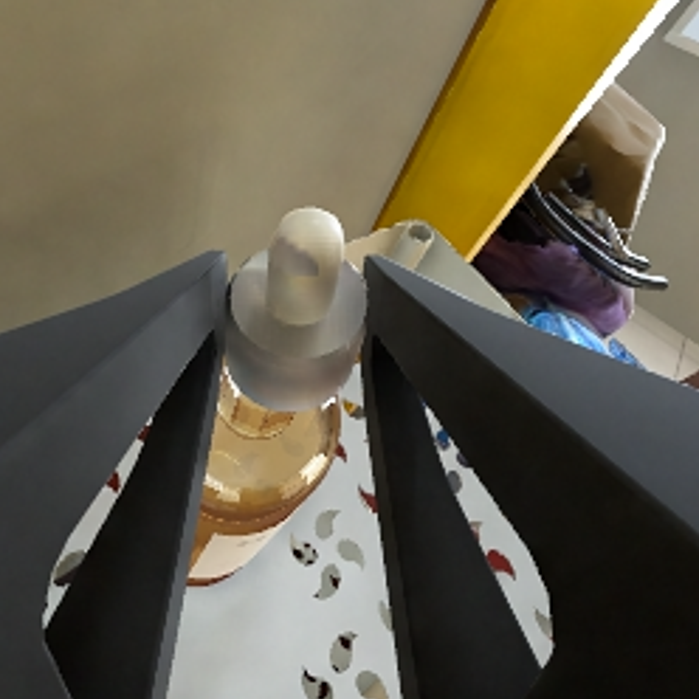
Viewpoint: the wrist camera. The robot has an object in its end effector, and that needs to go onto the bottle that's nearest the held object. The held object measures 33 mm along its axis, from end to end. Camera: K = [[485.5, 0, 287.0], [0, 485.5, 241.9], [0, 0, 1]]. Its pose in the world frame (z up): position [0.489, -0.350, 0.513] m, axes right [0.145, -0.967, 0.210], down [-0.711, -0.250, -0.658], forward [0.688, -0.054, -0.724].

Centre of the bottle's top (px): (269, 371)
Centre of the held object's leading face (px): (290, 347)
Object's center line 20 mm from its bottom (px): (292, 286)
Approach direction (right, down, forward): [-0.21, 0.66, 0.72]
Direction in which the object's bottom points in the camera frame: [-0.02, 0.64, 0.77]
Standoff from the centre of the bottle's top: 22.4 mm
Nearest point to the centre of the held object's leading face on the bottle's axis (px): (289, 317)
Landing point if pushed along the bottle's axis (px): (268, 398)
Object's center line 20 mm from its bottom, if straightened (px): (317, 283)

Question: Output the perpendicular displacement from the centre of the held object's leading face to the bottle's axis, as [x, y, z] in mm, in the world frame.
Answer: [6.4, 1.0, 0.0]

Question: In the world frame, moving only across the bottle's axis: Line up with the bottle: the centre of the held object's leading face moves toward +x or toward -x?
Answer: +x

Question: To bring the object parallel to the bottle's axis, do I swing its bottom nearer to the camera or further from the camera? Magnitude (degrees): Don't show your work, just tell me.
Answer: Nearer, 6°

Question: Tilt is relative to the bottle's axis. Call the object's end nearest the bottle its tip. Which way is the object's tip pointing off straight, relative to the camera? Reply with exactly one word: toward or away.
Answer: away

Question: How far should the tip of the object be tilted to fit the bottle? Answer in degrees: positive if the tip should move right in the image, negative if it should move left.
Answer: -10°

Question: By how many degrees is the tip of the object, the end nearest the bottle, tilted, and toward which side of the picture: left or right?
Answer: 10° to the right

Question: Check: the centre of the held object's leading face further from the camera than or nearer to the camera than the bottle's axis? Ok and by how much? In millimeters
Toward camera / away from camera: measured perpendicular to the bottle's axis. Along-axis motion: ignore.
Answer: Nearer, 6.1 mm

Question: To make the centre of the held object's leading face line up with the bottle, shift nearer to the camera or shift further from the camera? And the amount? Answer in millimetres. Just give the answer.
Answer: Further, 6.1 mm

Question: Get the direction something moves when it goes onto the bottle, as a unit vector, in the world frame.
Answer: [0.00, 0.00, -1.00]
